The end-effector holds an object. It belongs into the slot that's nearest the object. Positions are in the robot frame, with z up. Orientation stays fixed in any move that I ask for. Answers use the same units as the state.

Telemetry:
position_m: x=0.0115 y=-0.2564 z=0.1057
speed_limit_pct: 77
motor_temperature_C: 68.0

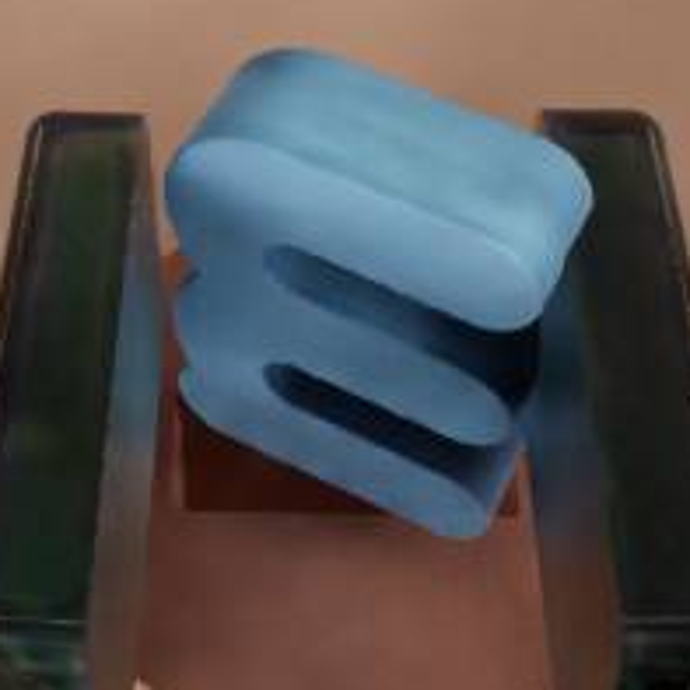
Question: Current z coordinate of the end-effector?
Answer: 0.1057
